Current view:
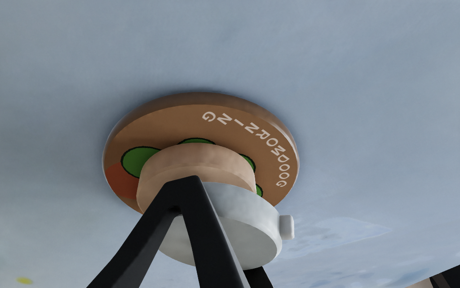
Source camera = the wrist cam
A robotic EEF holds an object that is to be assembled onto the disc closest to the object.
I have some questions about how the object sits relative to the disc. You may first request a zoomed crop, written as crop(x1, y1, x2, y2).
crop(100, 38, 350, 288)
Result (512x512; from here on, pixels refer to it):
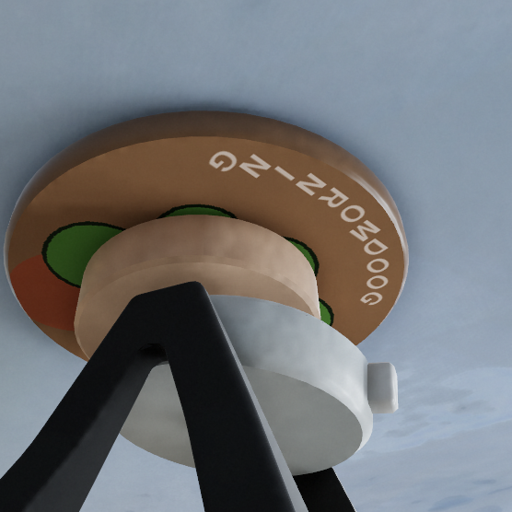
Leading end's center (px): x=241, y=362
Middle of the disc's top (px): x=199, y=339
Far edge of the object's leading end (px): x=238, y=415
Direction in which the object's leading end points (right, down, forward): [0.10, -0.74, 0.66]
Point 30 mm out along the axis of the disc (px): x=194, y=465
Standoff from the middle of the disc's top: 8.7 mm
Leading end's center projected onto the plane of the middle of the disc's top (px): x=240, y=329
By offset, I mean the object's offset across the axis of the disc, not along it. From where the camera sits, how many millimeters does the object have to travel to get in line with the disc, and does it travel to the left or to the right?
9.4 mm, to the left
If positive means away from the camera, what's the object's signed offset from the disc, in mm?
-4.0 mm
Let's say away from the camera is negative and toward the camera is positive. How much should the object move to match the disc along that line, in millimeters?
-4.0 mm
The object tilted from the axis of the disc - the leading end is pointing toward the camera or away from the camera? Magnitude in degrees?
Toward, 3°
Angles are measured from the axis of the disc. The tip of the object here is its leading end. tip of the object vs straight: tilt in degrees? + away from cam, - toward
-3°
